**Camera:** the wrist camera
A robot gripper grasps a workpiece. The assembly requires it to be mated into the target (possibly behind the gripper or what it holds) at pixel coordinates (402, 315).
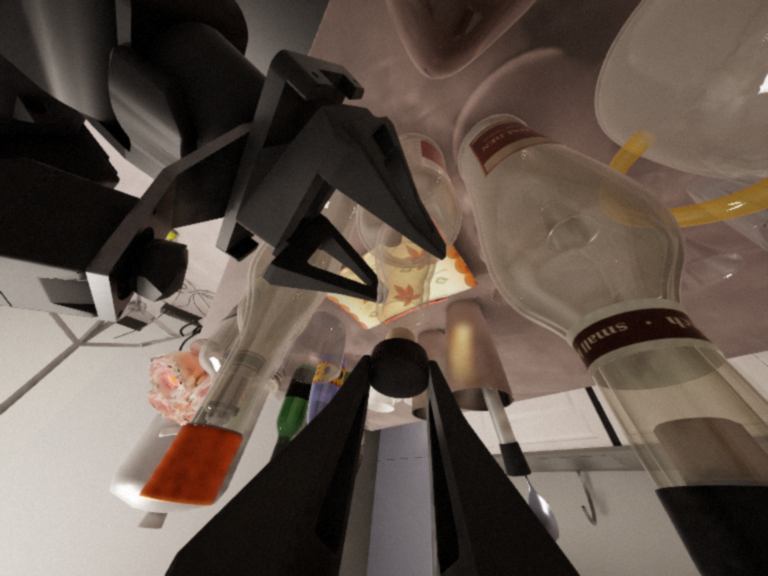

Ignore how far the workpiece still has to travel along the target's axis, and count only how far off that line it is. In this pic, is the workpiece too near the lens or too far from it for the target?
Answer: Too far
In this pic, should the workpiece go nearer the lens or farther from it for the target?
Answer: Nearer
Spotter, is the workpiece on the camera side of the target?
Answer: No
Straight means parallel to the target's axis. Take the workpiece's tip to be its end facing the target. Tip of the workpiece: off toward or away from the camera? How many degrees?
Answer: Away, 14°
